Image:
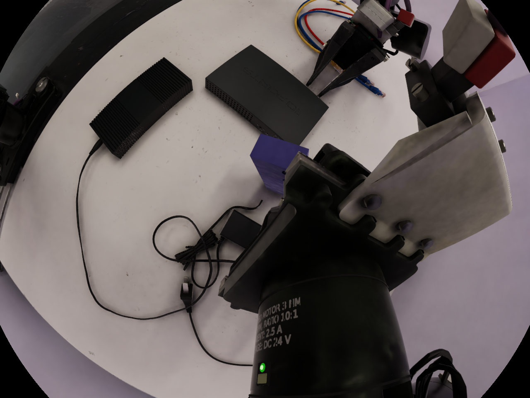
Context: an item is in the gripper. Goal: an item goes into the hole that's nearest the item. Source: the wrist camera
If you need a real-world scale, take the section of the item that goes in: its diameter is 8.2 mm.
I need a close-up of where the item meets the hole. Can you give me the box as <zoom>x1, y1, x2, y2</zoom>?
<zoom>230, 150, 330, 250</zoom>
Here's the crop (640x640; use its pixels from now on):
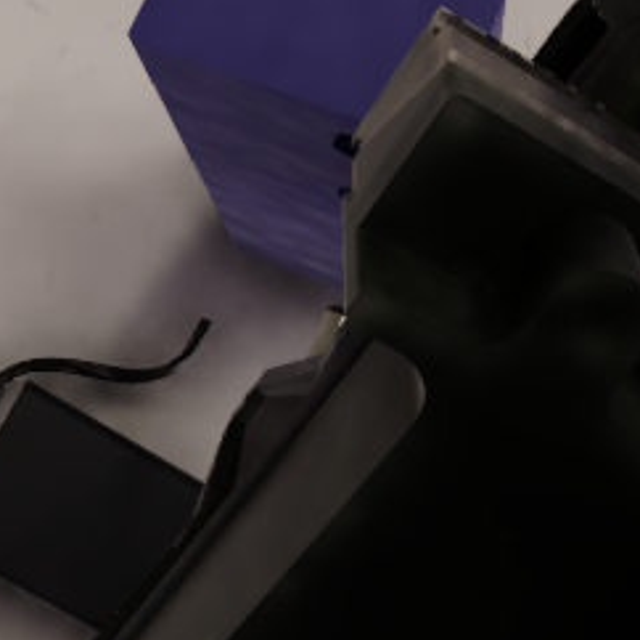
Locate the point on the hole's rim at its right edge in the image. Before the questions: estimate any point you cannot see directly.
(407,220)
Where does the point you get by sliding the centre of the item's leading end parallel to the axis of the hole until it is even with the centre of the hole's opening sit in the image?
(390,206)
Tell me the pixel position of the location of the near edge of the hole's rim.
(375,195)
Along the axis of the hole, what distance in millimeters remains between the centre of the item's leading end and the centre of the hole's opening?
17.8 mm
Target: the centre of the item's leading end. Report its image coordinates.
(345,312)
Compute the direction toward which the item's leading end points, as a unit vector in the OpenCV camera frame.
[0.39, -0.90, 0.18]
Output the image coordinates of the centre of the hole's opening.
(372,205)
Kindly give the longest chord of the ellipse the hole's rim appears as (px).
77
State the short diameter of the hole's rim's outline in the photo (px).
21
